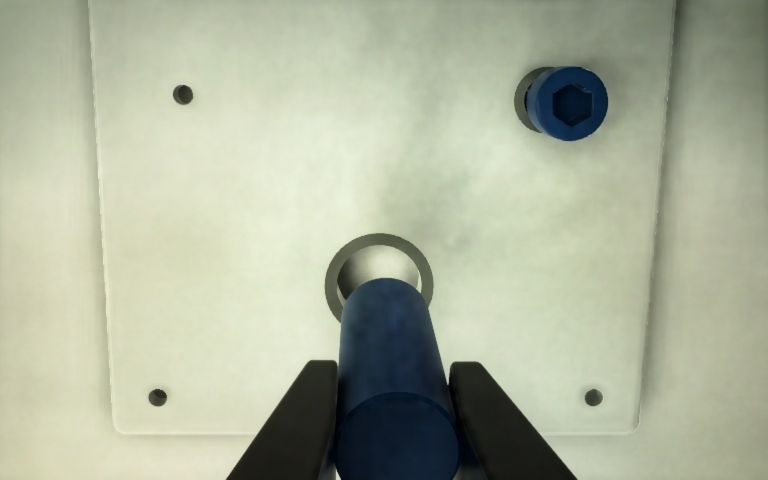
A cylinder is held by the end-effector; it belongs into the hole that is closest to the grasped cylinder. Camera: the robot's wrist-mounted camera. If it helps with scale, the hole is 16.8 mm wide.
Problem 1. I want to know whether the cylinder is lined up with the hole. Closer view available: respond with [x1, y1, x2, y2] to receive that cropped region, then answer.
[260, 180, 550, 470]
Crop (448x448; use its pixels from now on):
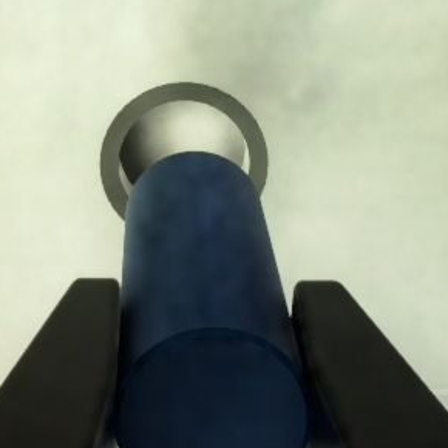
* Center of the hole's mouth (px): x=184, y=164
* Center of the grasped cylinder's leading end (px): x=193, y=215
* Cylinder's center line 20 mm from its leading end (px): x=200, y=281
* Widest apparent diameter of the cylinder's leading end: 136 px
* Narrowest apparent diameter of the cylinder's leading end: 128 px
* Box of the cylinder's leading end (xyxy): [125, 149, 262, 278]
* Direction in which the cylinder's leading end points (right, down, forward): [-0.03, -0.25, 0.97]
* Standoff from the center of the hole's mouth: 16 mm
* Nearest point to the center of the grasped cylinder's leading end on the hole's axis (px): x=188, y=201
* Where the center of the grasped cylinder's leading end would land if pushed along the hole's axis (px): x=189, y=176
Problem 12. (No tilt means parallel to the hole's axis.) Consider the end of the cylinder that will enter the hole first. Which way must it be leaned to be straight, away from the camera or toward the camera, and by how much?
Away from the camera, 2°
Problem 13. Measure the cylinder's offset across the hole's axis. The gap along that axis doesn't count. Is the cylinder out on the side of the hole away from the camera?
Yes
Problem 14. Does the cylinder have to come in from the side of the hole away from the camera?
Yes
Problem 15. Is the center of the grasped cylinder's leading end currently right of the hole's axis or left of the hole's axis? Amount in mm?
0 mm
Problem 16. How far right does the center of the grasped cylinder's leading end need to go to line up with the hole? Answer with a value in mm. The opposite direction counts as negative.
0
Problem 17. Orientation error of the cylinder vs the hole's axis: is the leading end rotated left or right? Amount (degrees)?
1° right
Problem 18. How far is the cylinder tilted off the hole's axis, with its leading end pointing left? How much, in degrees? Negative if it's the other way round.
-1
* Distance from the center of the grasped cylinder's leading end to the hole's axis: 2 mm
